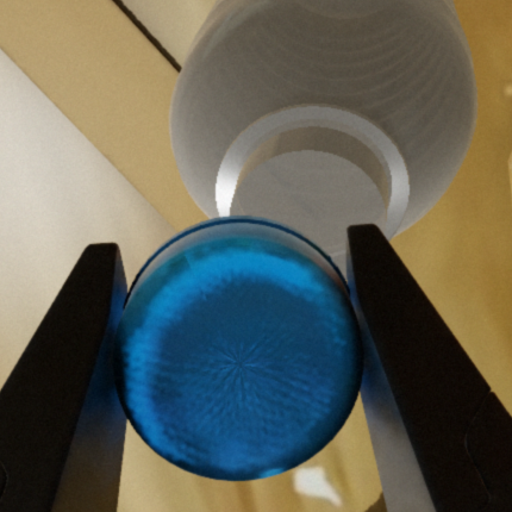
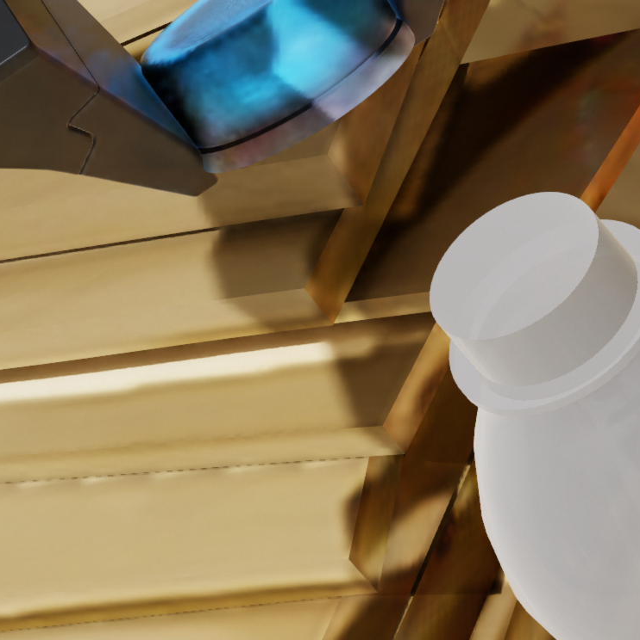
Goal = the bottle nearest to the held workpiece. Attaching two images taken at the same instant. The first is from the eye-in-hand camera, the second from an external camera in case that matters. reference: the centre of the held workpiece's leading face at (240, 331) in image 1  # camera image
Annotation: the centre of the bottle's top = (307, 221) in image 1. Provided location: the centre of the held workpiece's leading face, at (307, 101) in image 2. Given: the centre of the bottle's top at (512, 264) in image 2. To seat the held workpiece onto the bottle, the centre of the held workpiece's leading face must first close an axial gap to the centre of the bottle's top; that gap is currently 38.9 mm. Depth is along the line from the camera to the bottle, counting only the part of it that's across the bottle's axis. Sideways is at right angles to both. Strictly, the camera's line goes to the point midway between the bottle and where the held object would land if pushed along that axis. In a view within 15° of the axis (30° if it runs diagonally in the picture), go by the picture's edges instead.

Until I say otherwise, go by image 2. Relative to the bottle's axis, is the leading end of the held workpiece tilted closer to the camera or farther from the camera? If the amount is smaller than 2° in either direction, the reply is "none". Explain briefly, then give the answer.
If it were straight, the held workpiece would be seen about 57° from end-on
It's seen about 76° from end-on
Its tail end leans 76 - 57 = 19° farther from the camera, so its leading end points closer to the camera
Final answer: Closer
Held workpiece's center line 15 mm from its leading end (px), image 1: (240, 361)
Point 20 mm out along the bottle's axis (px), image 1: (305, 282)
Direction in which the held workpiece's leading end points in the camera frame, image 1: [-0.07, -0.13, 0.99]
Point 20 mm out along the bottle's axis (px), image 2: (441, 169)
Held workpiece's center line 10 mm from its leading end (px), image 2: (266, 36)
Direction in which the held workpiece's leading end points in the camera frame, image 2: [0.51, 0.79, 0.34]
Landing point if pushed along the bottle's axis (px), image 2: (454, 288)
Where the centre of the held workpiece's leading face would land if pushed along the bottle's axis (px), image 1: (256, 203)
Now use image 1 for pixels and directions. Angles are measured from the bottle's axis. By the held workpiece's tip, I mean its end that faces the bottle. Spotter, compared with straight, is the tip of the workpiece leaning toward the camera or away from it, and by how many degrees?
Away from the camera, 19°
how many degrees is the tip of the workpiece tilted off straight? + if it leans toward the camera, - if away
-19°
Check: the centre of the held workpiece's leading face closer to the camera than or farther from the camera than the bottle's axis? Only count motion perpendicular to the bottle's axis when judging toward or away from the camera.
Closer
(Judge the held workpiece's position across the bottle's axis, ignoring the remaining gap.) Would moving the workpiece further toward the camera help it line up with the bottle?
No
